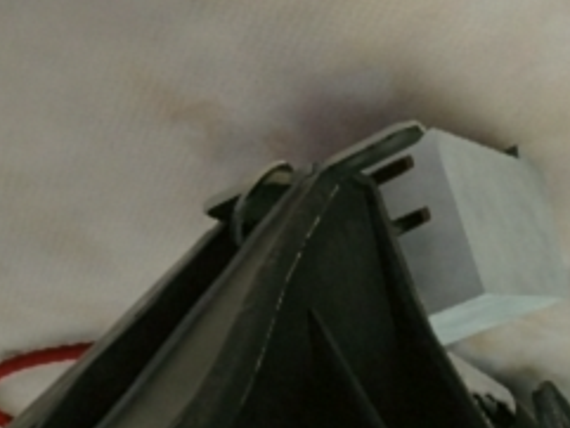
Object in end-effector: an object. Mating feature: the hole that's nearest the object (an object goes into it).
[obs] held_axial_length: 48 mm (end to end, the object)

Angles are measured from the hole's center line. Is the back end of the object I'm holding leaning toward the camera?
No.
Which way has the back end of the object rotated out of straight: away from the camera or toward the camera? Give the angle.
Away from the camera, 3°
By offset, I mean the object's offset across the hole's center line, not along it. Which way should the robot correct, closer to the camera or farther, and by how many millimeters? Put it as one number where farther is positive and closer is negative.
+3 mm
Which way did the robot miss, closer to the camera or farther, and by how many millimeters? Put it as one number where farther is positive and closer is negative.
-3 mm
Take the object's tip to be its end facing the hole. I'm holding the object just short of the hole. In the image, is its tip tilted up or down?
Down
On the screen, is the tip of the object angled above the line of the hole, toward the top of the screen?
No
